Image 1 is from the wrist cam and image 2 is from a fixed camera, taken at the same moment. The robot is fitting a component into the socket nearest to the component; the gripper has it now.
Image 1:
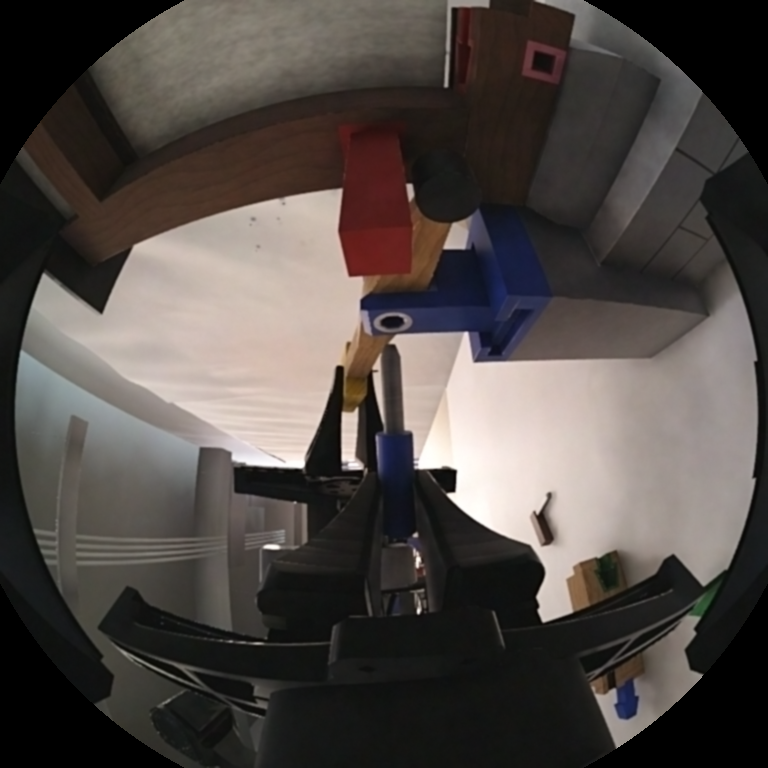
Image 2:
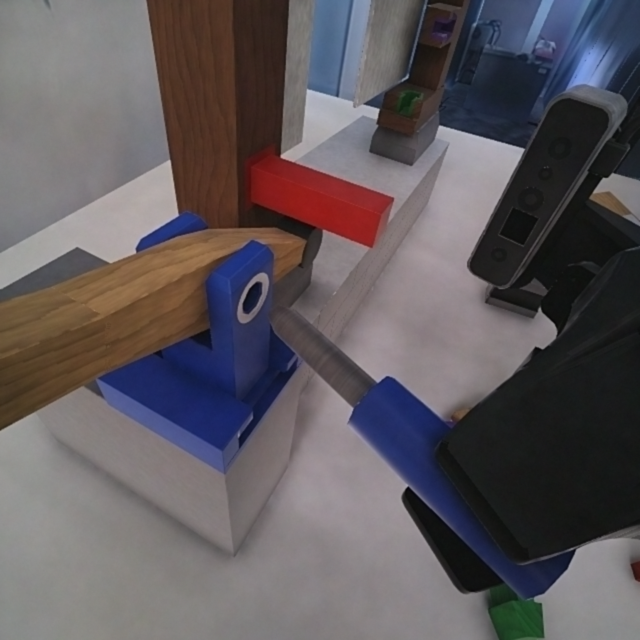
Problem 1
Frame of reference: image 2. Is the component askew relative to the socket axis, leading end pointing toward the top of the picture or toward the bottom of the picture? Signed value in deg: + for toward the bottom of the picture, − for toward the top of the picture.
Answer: -14.3

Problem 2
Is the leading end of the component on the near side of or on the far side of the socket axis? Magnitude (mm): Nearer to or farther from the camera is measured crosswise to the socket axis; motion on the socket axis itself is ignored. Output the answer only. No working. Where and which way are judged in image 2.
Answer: Near side, 3.0 mm

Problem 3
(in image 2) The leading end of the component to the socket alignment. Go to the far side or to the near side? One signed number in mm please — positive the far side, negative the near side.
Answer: 3.0

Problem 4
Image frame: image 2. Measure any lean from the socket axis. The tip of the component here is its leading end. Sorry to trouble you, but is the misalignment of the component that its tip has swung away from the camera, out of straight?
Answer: Yes

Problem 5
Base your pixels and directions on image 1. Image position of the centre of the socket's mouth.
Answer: (392, 322)

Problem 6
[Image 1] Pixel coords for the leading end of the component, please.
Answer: (389, 344)

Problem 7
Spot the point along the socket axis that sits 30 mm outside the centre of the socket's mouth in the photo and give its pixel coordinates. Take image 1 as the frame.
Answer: (397, 396)

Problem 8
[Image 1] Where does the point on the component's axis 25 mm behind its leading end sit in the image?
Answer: (393, 409)

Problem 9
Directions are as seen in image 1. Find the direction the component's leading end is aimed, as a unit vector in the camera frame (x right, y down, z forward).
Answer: [-0.05, -1.00, 0.00]

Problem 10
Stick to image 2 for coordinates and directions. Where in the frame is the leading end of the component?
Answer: (273, 311)

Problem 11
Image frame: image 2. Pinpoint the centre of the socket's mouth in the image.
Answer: (253, 298)

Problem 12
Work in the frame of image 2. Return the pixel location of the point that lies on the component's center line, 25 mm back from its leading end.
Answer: (341, 373)

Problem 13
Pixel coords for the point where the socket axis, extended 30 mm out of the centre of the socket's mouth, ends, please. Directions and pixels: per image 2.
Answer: (352, 345)

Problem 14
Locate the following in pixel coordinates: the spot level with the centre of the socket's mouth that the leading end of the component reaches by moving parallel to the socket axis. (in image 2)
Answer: (248, 298)

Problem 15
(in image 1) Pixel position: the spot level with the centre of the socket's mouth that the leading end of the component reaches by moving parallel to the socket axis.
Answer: (388, 326)
